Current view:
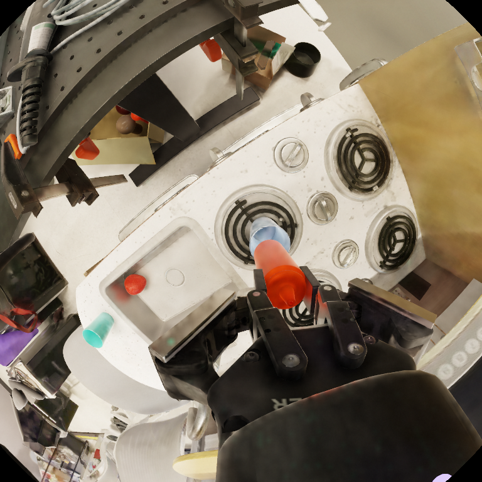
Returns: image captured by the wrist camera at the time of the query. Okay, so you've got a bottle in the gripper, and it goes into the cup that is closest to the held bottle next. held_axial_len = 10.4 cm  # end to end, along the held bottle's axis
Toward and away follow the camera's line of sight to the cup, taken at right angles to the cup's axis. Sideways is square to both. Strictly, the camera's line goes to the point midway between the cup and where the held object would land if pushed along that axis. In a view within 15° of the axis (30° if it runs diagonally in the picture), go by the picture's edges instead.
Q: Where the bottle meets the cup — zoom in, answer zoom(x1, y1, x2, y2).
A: zoom(200, 190, 360, 350)
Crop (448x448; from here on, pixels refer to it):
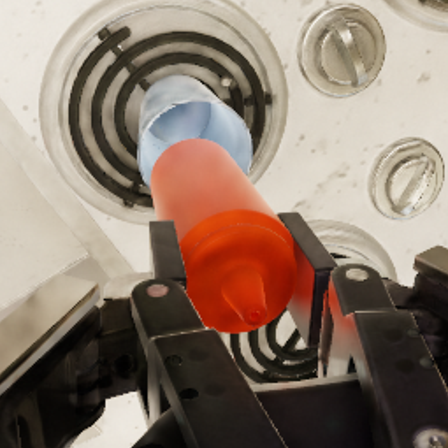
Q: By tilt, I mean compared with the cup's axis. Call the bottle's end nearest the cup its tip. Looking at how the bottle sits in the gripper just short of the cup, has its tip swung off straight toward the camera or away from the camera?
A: Its tip has swung 5° away from the camera.
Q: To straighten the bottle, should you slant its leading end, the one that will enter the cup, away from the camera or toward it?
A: toward
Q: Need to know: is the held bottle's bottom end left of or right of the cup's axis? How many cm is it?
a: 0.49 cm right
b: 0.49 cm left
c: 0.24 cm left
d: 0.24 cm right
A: b
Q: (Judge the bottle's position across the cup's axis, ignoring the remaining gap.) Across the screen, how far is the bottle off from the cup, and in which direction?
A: 4.9 mm to the left
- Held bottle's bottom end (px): [193, 180]
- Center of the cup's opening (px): [195, 155]
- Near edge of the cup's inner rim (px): [173, 106]
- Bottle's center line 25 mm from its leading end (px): [203, 201]
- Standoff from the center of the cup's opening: 2.15 cm
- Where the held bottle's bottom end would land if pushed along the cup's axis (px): [185, 161]
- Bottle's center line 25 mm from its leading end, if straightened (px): [205, 207]
